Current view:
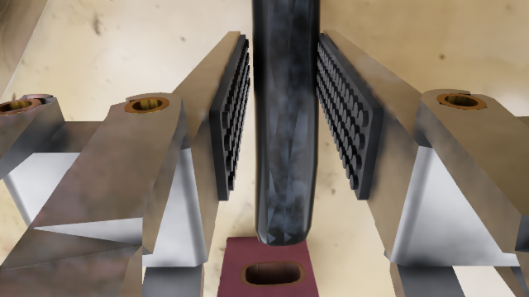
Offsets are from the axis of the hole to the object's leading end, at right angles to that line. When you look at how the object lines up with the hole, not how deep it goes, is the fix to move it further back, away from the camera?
Yes
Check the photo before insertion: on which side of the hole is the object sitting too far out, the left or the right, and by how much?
The right, 5 mm
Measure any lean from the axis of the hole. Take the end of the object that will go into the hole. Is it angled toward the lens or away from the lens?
Away from the lens
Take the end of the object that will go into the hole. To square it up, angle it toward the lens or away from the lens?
Toward the lens
